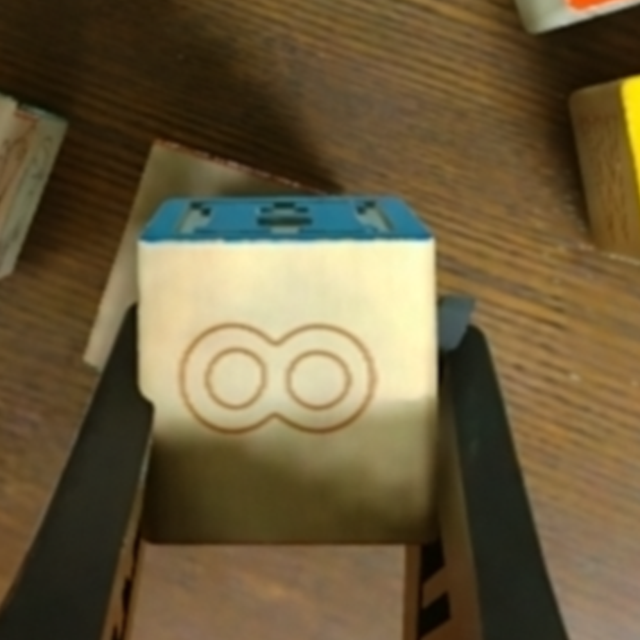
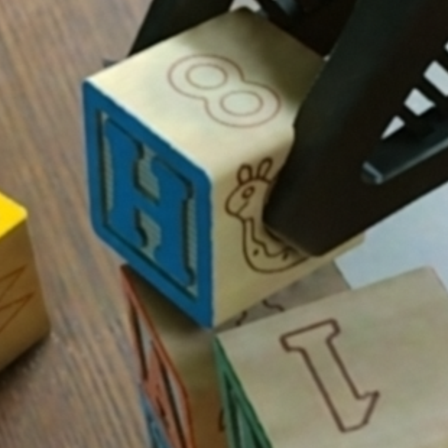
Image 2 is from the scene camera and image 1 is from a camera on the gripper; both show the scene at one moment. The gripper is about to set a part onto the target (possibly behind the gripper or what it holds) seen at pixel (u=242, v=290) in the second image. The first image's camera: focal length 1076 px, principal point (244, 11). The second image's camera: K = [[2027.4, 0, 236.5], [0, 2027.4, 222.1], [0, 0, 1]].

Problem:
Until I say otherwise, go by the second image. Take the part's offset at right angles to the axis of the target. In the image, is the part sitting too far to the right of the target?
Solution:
No

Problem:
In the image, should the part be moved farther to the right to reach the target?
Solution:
Yes

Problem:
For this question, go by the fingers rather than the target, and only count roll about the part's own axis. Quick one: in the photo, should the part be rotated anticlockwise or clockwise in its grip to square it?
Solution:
It should be rotated clockwise in its grip.

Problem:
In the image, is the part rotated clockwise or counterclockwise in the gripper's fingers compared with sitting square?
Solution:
counterclockwise

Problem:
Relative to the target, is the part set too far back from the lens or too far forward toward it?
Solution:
Too far back from the lens, 8.1 mm.

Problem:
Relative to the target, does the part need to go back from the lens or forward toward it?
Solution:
Forward toward the lens, 8.1 mm.

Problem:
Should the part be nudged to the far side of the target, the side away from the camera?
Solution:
No

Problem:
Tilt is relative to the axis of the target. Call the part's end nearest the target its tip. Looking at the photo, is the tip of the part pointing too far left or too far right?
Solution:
It's pointing too far left.

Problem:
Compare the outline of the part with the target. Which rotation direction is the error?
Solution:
Counterclockwise

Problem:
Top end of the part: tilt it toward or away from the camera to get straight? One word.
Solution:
toward
